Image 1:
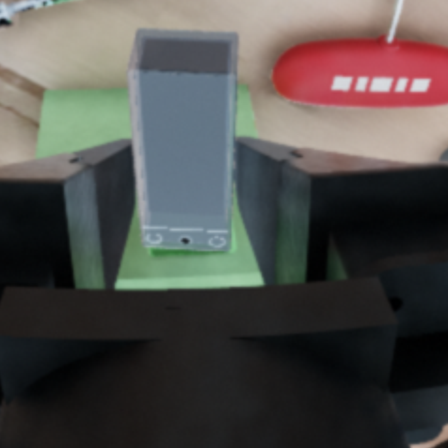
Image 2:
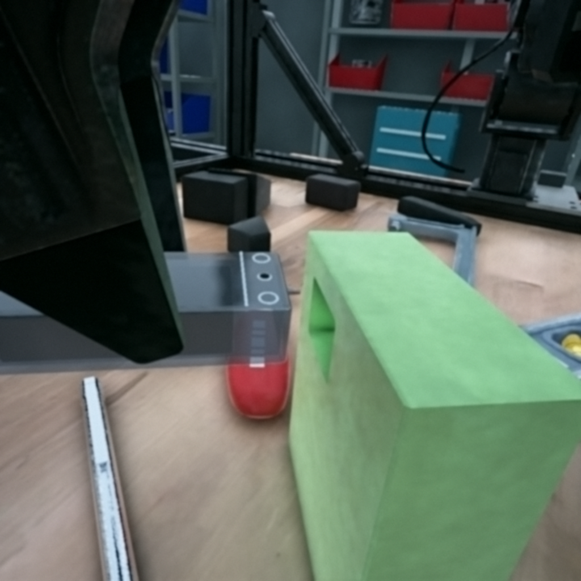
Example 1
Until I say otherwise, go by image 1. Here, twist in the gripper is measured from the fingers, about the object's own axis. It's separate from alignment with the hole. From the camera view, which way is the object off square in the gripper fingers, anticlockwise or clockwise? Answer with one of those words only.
clockwise
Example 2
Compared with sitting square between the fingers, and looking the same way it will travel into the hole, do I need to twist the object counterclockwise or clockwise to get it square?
counterclockwise
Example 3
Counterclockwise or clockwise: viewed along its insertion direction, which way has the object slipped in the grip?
It has slipped clockwise in the grip.
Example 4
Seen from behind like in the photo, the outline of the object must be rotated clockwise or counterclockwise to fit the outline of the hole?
counterclockwise
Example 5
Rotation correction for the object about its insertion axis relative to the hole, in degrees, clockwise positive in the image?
-8
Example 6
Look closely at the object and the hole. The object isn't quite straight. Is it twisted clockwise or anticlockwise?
clockwise
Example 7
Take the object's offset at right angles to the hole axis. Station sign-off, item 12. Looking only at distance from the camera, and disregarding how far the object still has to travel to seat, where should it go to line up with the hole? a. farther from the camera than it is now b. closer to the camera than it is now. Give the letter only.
a
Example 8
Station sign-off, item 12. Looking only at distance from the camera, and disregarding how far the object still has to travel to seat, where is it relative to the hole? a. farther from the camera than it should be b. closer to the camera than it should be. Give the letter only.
b
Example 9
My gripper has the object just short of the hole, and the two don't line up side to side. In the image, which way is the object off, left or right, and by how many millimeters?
Left, 1 mm
